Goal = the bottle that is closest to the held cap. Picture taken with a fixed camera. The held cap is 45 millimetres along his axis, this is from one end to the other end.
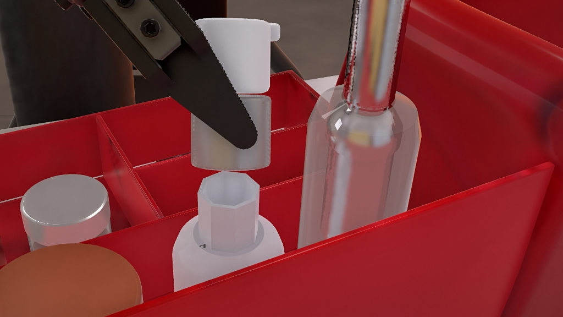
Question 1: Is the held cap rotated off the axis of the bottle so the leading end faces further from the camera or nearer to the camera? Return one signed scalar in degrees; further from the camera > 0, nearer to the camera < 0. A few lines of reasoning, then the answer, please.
If it were straight, the held cap would be seen about 54° from end-on
It's seen about 82° from end-on
Its top leans 82 - 54 = 28° further from the camera, so its leading end points nearer to the camera
So: -28

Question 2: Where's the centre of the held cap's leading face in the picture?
(230, 165)

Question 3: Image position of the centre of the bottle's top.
(228, 189)

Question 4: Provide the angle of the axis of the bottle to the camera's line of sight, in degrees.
52 deg

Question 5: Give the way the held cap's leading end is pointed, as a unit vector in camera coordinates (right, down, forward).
[-0.02, 0.99, 0.13]

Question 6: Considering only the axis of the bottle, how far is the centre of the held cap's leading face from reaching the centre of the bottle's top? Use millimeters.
9.3 mm

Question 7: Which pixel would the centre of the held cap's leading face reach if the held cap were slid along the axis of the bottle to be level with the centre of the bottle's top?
(230, 188)

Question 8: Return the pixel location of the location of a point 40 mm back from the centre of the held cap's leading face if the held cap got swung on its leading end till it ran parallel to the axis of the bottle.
(231, 50)

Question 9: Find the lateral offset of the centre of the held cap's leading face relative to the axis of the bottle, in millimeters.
0.6 mm
